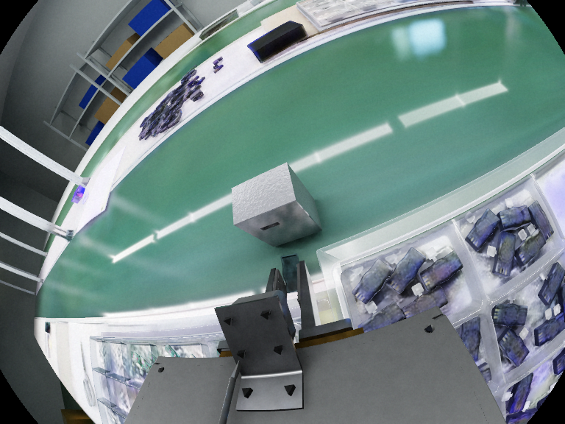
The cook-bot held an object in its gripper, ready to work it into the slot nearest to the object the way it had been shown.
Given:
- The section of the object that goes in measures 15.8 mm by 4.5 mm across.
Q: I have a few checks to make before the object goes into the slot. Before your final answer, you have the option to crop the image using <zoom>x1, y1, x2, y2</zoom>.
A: <zoom>220, 220, 320, 320</zoom>
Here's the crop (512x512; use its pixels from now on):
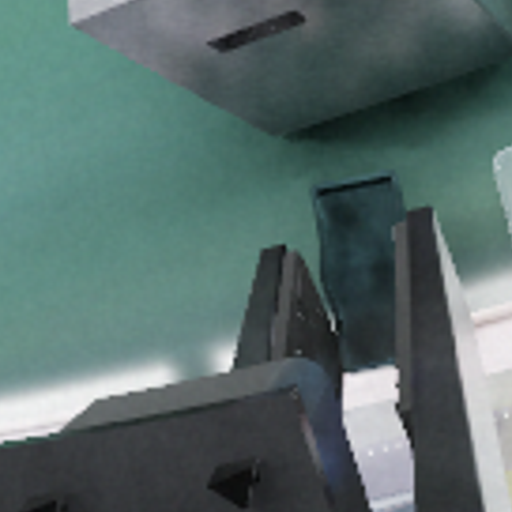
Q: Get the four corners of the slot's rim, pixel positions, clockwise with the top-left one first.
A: (205, 42), (294, 9), (310, 21), (221, 53)
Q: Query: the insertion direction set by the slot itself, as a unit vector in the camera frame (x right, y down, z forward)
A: [-0.16, -0.86, 0.49]
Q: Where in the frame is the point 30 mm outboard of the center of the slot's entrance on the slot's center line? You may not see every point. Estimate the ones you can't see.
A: (284, 204)
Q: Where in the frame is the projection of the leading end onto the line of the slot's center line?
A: (277, 158)
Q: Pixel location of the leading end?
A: (353, 181)
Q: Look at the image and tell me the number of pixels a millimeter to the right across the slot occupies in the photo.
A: 6.1
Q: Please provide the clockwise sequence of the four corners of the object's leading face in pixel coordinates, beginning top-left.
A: (308, 185), (396, 168), (396, 176), (310, 193)
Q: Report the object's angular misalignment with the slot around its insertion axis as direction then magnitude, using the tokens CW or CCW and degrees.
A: CW 22
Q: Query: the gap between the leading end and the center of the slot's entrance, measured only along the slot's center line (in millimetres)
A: 22 mm
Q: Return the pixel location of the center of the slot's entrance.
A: (257, 32)
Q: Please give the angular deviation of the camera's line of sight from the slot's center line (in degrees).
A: 64°
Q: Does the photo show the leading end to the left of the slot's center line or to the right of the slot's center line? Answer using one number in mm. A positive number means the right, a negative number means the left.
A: 12
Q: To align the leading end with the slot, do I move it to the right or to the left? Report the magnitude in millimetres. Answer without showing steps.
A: left, 12 mm
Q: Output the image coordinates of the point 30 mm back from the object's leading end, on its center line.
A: (387, 350)
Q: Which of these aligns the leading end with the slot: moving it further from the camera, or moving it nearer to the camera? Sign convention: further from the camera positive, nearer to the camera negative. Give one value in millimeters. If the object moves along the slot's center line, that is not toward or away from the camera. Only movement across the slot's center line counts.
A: -18
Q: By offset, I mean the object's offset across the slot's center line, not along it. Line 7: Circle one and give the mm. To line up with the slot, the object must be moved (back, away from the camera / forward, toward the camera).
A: Forward, toward the camera, 18 mm
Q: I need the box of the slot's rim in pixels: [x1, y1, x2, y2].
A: [205, 9, 310, 53]
